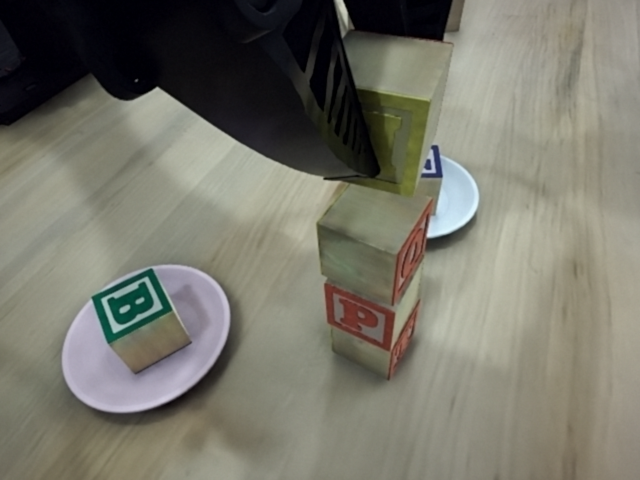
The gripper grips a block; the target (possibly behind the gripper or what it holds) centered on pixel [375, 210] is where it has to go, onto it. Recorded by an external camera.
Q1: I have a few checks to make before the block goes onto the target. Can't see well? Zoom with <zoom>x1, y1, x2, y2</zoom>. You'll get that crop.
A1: <zoom>190, 0, 550, 360</zoom>
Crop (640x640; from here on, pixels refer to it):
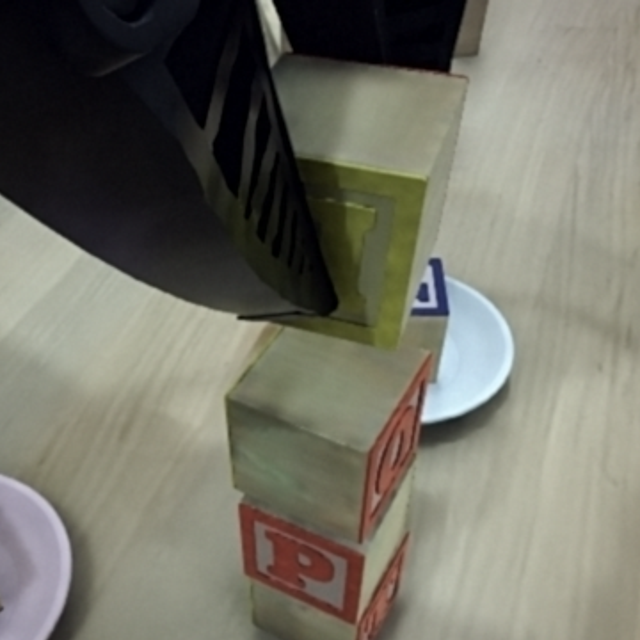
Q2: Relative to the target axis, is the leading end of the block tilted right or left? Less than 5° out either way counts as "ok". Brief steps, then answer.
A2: Leading end at (332, 275)
20 mm back along its center line: (341, 165)
If it were straight, that would be at (337, 166)
The difference has a component of 4.5 px right
At about 6.79 px/mm, that's 4.5 / 6.79 = 0.7 mm
Its tail end leans asin(0.7 / 20) = 2° that way, so its leading end points left
=> ok
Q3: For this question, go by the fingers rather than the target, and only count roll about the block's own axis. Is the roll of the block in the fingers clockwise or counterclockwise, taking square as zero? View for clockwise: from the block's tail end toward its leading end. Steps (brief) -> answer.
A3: Across its leading end, its midline runs from (251, 257) to (417, 293)
Square in the fingers, that would run from (255, 252) to (414, 299)
So it's rolled about 7° counterclockwise
=> Counterclockwise
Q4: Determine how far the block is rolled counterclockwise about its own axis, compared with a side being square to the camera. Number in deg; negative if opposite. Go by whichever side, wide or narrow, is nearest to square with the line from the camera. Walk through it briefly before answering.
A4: Across its leading end, its midline runs from (251, 257) to (417, 293)
Square to the camera, that would run from (246, 269) to (419, 280)
So it's rolled about 13° clockwise
=> -13
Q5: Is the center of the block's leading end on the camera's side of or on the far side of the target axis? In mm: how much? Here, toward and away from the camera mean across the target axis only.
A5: Far side, 0.3 mm
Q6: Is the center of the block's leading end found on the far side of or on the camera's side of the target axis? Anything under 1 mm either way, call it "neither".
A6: neither
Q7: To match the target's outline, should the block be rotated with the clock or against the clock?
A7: with
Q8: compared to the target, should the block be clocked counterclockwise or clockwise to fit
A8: clockwise
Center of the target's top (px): (330, 373)
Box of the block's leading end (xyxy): [218, 211, 436, 352]
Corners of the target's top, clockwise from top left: (295, 306), (435, 352), (372, 455), (222, 396)
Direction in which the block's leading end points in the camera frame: [0.03, 0.66, 0.75]
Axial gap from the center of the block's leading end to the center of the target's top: 22.9 mm
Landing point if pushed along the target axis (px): (327, 372)
